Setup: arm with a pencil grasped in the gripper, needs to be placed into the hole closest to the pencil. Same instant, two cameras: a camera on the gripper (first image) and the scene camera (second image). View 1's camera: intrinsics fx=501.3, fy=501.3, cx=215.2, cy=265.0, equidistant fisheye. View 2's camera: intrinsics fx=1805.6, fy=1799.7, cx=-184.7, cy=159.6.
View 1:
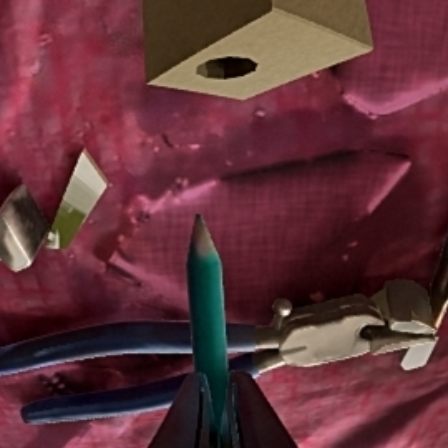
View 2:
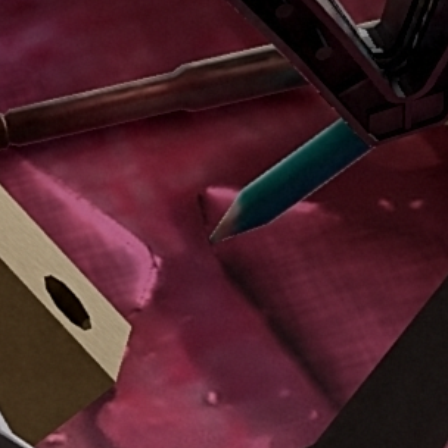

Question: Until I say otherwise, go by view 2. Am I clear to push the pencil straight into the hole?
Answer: Not yet. Tilt the pencil's rear end 2 degrees toward the top of the picture and 2 degrees toward the viewer, pivoting on its leading end. Shift the pencil 7.0 mm toward the top of the picture and 3.5 mm away from the viewer. Then push it straight in.
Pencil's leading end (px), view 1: (198, 213)
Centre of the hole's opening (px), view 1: (226, 68)
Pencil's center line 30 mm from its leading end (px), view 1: (208, 367)
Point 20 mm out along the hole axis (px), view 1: (234, 167)
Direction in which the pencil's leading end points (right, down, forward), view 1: [-0.07, -1.00, -0.07]
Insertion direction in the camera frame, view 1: [-0.07, -1.00, -0.02]
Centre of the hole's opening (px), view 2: (67, 302)
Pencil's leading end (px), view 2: (211, 240)
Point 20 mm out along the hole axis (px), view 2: (152, 234)
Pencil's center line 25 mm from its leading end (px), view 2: (332, 153)
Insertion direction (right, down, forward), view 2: [-0.68, 0.62, 0.38]
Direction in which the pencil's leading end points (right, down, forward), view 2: [-0.72, 0.59, 0.35]
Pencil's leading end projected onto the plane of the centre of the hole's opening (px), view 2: (87, 337)
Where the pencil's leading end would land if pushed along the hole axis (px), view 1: (188, 74)
